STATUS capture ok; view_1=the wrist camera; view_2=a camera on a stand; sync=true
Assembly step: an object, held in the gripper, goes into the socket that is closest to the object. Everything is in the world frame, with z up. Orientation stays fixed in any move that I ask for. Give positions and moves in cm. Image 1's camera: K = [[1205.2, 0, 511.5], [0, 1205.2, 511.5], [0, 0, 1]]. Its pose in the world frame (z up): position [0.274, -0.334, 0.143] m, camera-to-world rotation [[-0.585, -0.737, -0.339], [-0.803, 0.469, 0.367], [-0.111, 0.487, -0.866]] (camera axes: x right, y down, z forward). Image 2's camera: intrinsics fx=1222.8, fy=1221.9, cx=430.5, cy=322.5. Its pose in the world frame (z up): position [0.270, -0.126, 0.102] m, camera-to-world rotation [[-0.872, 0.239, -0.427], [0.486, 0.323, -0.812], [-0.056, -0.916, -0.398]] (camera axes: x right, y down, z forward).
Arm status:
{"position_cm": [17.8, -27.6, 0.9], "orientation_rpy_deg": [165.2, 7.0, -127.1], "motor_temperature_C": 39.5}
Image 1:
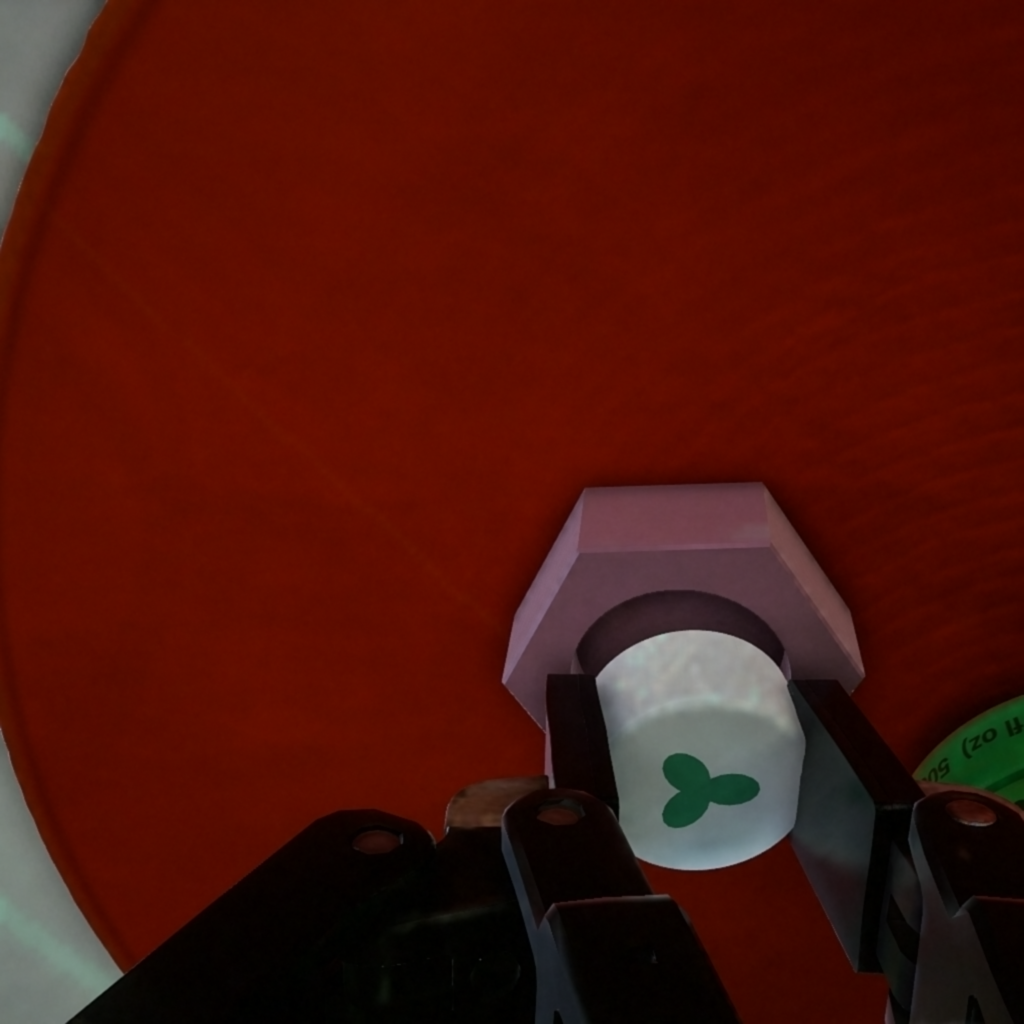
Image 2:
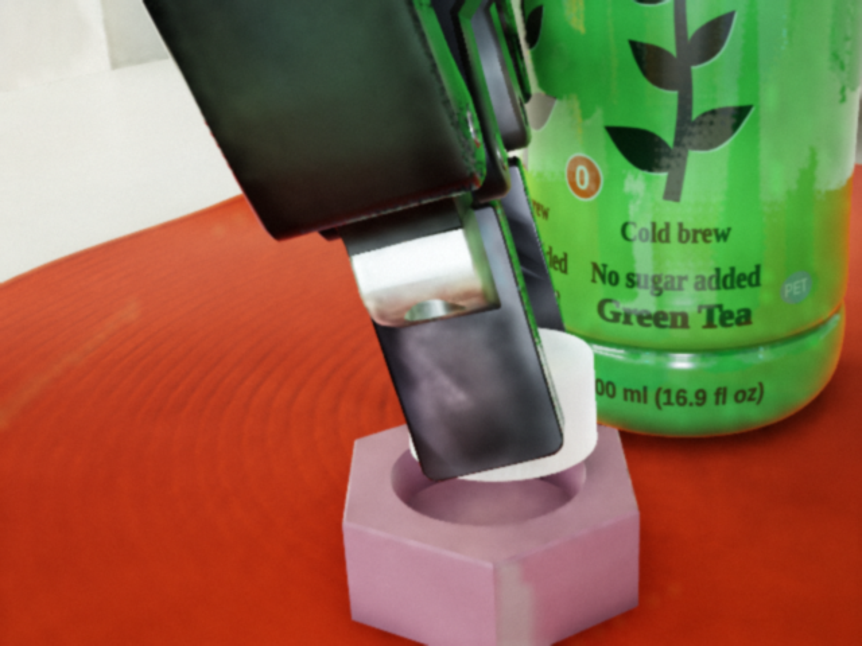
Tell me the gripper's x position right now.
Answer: 17.8 cm
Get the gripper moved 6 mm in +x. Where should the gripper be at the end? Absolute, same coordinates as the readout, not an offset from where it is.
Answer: [18.4, -27.6, 0.9]
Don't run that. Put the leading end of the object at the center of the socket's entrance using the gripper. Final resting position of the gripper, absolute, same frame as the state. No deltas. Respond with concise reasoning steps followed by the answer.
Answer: Now at [17.8, -27.6, 0.9]
Move by [0.3, -0.1, -0.4]
x: 17.8 + 0.3 = 18.1
y: -27.6 - 0.1 = -27.7
z: 0.9 - 0.4 = 0.5
Final answer: [18.1, -27.7, 0.5]
